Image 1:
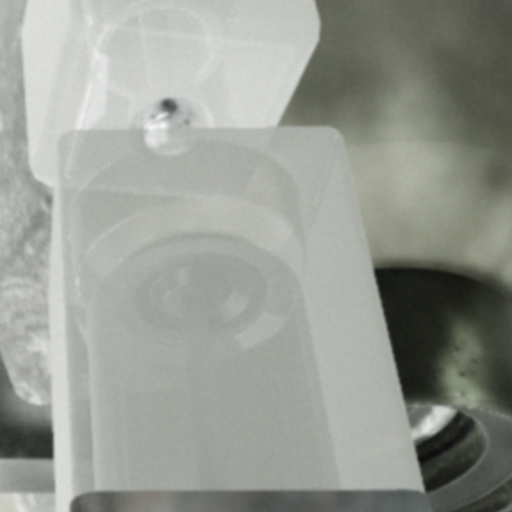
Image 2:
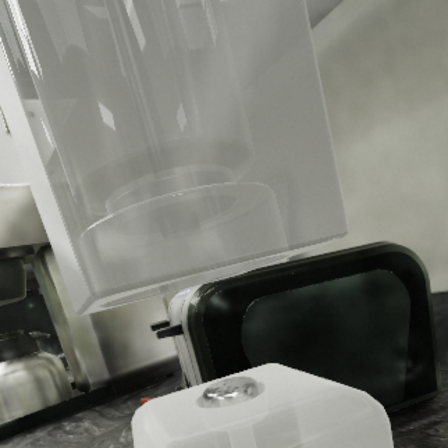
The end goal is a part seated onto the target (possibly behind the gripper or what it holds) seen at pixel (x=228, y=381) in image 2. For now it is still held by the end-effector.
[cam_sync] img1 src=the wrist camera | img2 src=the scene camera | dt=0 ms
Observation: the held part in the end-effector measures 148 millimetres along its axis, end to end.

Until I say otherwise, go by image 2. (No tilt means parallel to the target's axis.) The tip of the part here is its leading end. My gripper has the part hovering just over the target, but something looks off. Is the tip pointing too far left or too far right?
Too far right.

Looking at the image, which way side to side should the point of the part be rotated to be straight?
Left

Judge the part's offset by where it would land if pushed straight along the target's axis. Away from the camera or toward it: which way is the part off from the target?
away

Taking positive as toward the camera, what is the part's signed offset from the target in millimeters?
-1.8 mm

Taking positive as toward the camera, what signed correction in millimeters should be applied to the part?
+1.8 mm

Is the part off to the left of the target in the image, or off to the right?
It's off to the left.

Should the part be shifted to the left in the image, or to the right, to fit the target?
It should be shifted to the right.

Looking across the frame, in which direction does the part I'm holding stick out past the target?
To the left.
